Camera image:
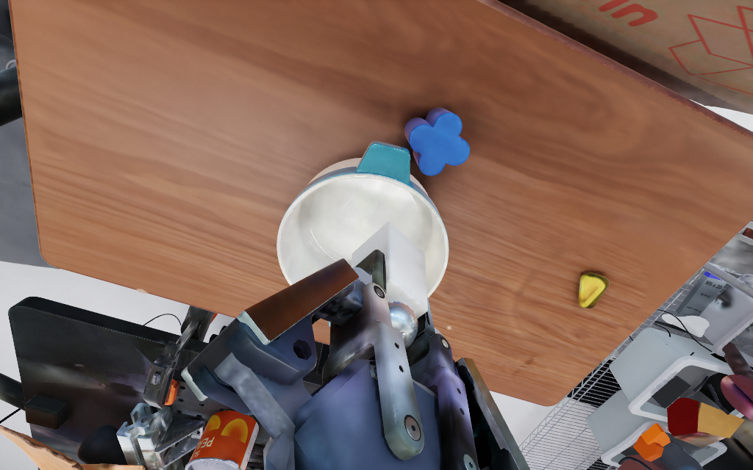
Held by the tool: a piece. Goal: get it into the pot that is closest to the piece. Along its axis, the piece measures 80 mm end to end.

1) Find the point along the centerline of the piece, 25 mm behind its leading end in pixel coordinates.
x=389, y=274
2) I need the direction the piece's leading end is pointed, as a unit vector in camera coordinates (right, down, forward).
[0.01, -0.46, 0.89]
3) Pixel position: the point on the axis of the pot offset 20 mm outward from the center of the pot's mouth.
x=361, y=273
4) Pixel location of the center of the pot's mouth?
x=363, y=257
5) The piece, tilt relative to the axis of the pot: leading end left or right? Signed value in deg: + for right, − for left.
0.1
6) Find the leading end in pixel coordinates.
x=388, y=253
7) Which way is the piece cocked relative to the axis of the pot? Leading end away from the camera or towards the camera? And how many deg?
0.3 deg away
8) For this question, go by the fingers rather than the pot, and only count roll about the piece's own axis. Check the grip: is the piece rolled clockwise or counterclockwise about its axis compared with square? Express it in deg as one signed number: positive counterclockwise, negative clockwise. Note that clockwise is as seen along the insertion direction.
-0.7
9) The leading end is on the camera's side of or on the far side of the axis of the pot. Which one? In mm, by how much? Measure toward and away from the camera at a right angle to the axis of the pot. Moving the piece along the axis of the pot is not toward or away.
11.4 mm to the camera's side
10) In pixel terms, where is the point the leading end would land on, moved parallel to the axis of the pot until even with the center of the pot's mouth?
x=387, y=244
